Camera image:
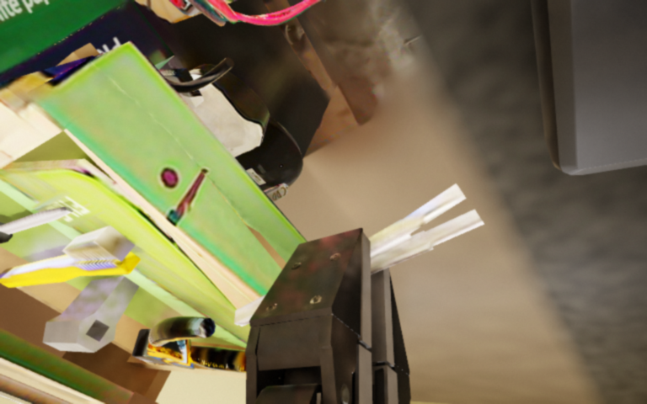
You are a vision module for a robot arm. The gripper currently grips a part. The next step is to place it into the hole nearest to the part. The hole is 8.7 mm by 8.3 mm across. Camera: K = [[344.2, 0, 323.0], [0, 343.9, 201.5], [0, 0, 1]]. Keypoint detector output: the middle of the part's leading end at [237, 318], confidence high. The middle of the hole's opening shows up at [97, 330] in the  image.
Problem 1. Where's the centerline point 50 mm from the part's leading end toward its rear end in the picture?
[343, 269]
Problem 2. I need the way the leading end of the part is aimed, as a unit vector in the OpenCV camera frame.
[-0.84, 0.46, 0.28]
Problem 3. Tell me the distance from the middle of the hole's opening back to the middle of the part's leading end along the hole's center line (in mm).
99.5 mm
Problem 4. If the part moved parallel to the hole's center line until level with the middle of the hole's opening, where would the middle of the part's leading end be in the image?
[111, 322]
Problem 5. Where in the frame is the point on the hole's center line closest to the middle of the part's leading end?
[225, 329]
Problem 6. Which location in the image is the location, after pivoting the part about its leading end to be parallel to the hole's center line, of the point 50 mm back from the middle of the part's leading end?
[344, 315]
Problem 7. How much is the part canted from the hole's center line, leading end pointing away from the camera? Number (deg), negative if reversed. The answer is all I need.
-8
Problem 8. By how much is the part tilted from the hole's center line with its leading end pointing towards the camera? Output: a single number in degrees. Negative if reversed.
8
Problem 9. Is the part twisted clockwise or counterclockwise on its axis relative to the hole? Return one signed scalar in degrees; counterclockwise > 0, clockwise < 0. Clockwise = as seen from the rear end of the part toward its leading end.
3
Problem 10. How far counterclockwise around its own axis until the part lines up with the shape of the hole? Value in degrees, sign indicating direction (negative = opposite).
-3
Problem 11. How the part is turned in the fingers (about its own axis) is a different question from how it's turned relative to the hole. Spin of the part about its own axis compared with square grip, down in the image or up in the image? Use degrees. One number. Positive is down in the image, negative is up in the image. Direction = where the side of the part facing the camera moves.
-4
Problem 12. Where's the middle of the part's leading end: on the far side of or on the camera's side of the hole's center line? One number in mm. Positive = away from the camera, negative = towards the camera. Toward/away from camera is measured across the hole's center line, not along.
6.3
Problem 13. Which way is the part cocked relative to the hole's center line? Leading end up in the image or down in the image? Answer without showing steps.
down
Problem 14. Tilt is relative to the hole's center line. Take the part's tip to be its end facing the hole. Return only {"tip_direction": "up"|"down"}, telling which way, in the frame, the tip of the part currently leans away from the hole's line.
{"tip_direction": "down"}
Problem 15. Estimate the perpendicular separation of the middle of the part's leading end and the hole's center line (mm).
7.4 mm
